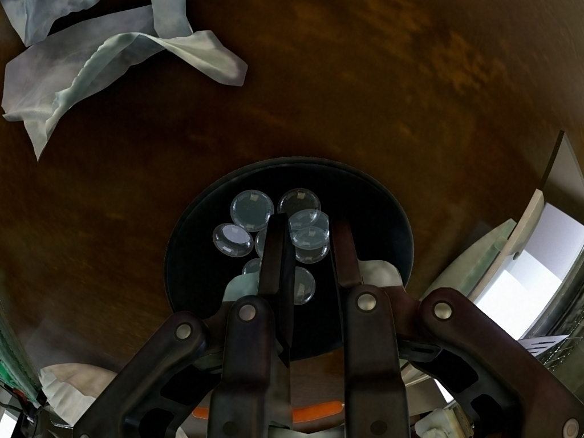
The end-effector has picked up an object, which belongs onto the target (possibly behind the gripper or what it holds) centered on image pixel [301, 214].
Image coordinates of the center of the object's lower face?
[309, 224]
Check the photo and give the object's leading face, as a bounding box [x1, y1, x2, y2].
[287, 206, 331, 240]
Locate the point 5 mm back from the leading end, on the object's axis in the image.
[309, 232]
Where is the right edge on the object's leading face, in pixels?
[331, 219]
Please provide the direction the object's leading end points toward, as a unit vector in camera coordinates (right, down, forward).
[0.03, -0.65, 0.76]
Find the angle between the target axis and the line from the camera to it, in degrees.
25
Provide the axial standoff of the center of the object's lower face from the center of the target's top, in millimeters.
5
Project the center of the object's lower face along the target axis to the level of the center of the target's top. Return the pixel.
[307, 219]
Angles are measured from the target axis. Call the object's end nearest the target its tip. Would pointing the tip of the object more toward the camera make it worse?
Yes
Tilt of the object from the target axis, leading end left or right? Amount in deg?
12 degrees right
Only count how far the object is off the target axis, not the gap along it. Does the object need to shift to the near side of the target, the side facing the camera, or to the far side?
near
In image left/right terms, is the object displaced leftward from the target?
No
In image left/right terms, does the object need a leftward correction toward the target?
Yes
